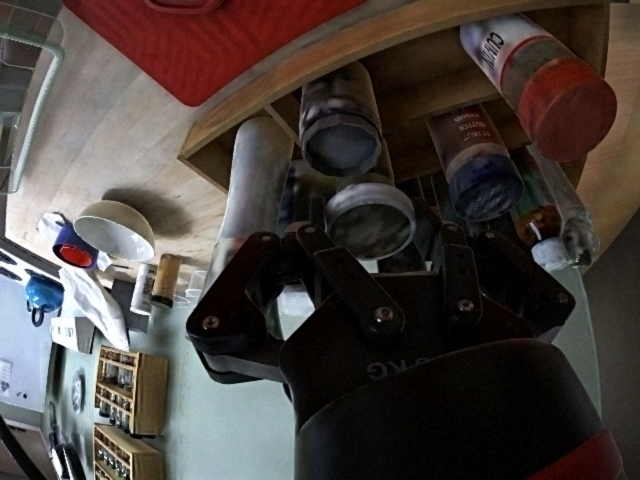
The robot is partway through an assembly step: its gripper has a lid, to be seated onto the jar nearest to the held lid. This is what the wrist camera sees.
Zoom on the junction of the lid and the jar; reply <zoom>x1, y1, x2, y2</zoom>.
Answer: <zoom>240, 80, 420, 260</zoom>
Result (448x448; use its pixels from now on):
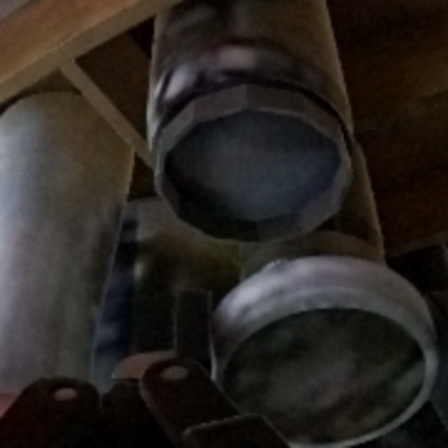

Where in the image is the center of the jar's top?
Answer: [253, 182]

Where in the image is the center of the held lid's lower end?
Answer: [318, 344]

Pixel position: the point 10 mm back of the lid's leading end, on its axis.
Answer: [323, 376]

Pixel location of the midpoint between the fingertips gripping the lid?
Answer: [314, 321]

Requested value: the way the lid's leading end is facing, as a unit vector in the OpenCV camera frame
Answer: [0.01, -0.77, 0.64]

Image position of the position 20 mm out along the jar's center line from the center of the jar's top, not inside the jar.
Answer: [256, 243]

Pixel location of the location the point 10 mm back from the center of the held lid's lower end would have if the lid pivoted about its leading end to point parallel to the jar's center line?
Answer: [322, 381]

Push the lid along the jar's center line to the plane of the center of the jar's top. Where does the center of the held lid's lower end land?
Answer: [306, 228]

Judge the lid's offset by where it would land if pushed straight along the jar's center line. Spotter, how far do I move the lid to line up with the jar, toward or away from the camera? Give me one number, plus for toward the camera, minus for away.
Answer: +18.5 mm

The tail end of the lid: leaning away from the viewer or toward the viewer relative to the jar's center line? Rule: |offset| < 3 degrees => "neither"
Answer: toward

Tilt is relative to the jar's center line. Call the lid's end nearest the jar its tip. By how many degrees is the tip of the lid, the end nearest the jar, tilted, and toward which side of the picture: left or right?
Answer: 2° to the left

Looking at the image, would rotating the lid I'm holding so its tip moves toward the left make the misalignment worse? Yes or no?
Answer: Yes

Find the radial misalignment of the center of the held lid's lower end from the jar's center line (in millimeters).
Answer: 22.4
